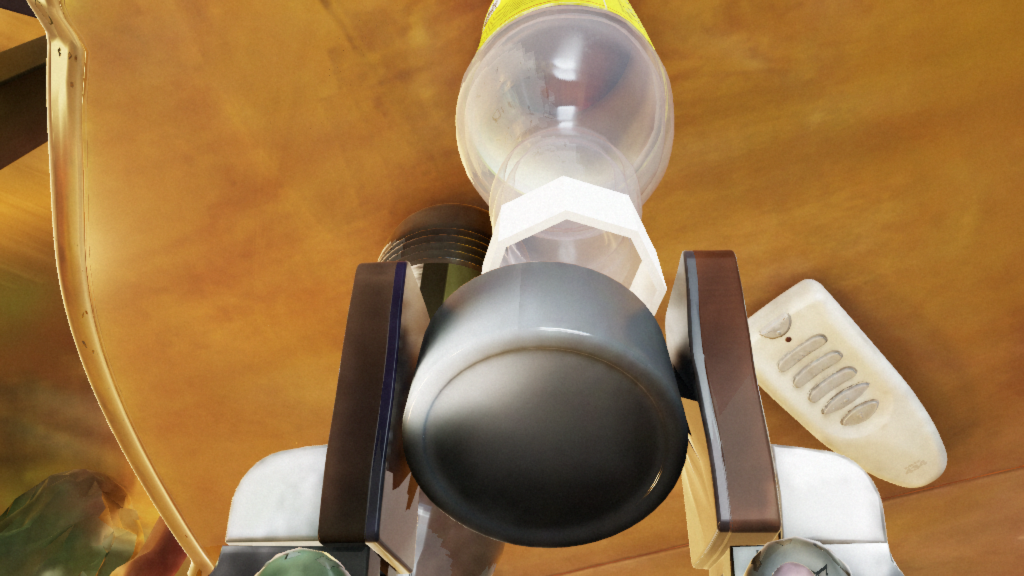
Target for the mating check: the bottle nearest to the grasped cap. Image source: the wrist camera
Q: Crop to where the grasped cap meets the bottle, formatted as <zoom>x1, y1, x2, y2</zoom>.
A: <zoom>260, 70, 720, 530</zoom>
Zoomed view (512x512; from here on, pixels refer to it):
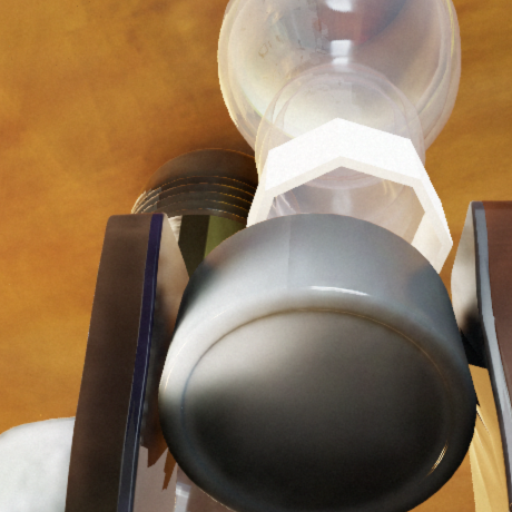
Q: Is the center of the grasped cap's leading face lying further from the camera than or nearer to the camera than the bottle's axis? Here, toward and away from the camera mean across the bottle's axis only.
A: Further
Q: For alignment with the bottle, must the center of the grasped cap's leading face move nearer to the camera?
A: Yes
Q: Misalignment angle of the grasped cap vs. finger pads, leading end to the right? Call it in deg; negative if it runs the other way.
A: -0.8
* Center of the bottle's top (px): (346, 251)
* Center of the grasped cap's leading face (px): (315, 330)
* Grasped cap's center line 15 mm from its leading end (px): (316, 409)
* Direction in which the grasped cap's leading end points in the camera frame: [0.03, -0.50, 0.87]
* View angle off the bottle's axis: 30.6°
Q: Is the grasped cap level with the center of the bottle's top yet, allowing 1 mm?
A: No
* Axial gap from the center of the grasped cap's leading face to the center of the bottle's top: 16.6 mm
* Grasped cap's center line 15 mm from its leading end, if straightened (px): (316, 409)
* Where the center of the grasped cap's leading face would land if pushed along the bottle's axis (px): (314, 262)
